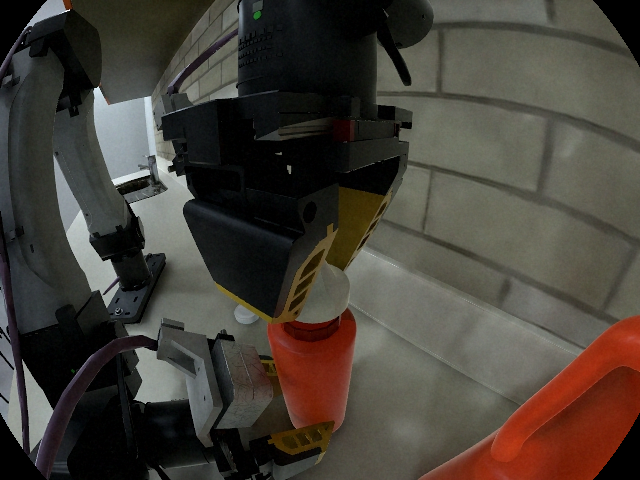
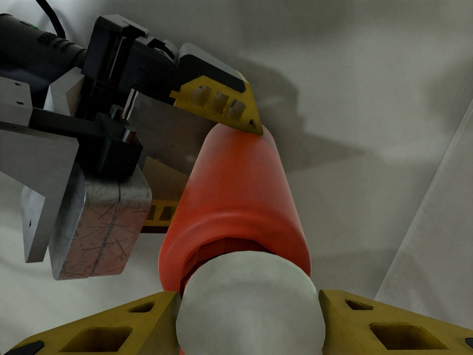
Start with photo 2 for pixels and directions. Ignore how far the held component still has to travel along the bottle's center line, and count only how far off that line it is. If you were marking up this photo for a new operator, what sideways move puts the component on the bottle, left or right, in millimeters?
Left, 5.2 mm
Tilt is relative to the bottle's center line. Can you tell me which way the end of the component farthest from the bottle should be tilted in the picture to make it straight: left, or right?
Right
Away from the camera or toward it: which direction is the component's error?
Toward the camera.
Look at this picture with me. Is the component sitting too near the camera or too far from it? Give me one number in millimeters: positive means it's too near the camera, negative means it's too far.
+1.5 mm
